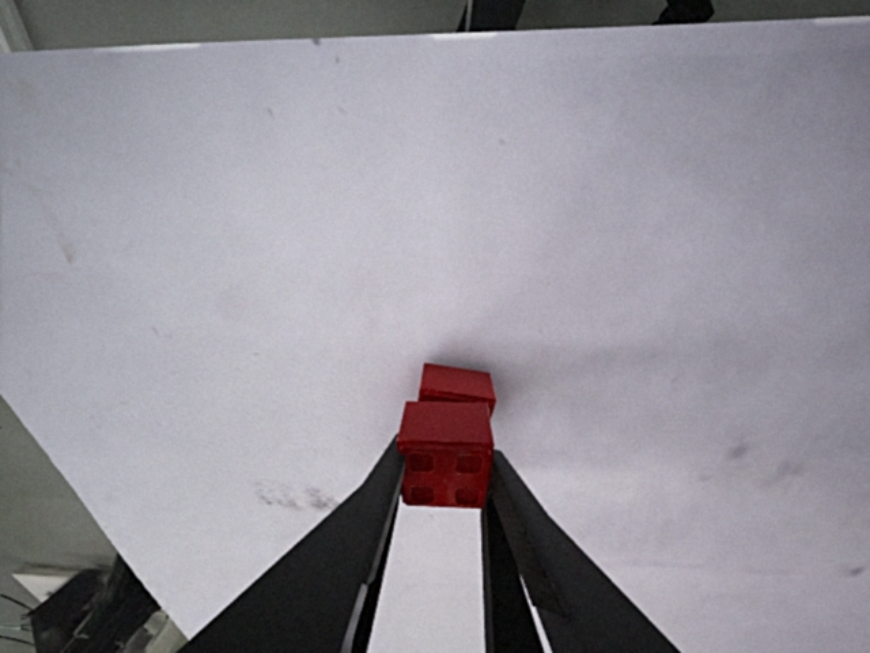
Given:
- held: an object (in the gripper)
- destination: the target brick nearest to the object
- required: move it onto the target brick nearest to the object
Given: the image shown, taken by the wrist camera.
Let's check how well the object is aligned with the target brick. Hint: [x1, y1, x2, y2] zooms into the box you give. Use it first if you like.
[380, 350, 540, 510]
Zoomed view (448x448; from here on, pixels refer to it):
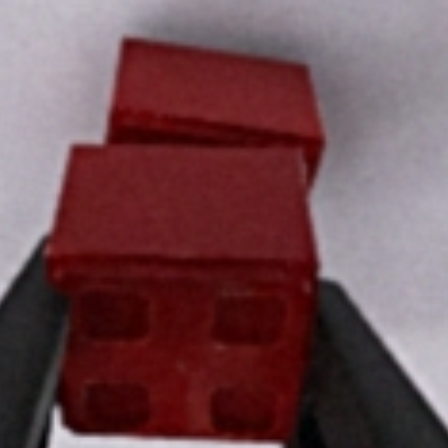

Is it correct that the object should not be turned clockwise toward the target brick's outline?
No

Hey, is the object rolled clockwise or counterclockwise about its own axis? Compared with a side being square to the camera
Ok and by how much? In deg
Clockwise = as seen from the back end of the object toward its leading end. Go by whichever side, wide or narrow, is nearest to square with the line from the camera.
0 degrees

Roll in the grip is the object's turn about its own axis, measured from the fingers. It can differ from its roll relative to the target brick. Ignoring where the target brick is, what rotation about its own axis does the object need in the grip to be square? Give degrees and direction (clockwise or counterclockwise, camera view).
9° clockwise
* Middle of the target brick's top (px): [200, 215]
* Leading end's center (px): [183, 232]
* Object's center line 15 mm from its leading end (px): [181, 322]
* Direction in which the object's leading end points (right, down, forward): [0.05, -0.41, 0.91]
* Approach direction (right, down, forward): [0.05, -0.40, 0.91]
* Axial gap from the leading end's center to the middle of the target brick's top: 3.4 mm
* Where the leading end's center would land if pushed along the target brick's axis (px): [183, 214]
